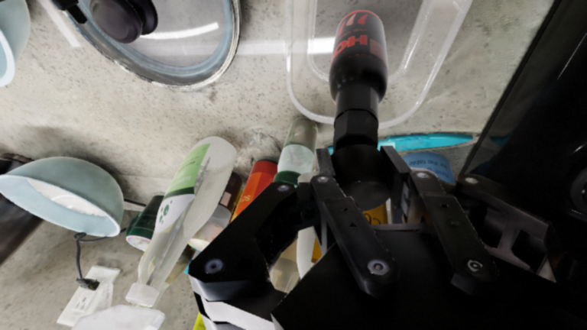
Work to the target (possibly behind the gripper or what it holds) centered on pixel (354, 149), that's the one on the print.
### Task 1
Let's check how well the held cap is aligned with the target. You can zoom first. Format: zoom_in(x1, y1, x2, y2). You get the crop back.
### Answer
zoom_in(290, 130, 400, 240)
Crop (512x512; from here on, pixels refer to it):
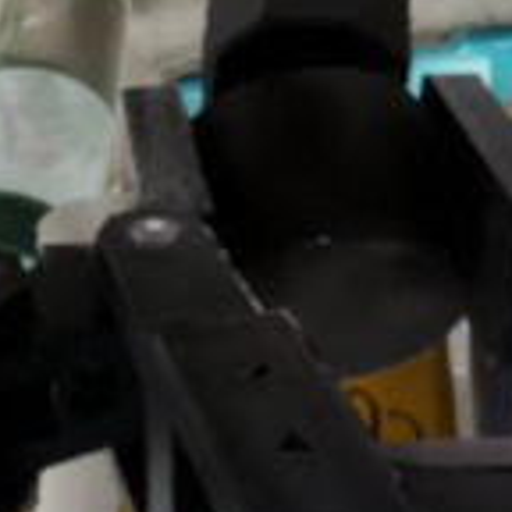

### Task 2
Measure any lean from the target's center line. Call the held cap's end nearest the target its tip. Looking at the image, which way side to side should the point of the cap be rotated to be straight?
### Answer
Right

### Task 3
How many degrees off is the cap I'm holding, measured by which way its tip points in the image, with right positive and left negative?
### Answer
-11°

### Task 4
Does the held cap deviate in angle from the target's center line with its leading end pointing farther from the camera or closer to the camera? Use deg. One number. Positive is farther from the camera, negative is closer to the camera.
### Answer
-2

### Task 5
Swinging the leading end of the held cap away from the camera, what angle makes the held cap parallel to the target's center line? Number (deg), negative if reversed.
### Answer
+2

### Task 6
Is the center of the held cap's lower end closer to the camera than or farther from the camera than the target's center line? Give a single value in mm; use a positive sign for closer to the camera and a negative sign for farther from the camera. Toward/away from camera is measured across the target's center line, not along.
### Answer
-2.2

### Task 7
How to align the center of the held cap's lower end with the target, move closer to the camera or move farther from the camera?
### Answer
closer
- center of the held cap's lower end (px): [296, 154]
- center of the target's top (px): [302, 91]
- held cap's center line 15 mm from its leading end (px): [315, 247]
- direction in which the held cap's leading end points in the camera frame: [-0.02, -0.77, 0.64]
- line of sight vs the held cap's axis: 51°
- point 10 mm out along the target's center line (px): [299, 146]
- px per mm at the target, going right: 7.6
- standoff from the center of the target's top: 9.5 mm
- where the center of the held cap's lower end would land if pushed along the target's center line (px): [299, 102]
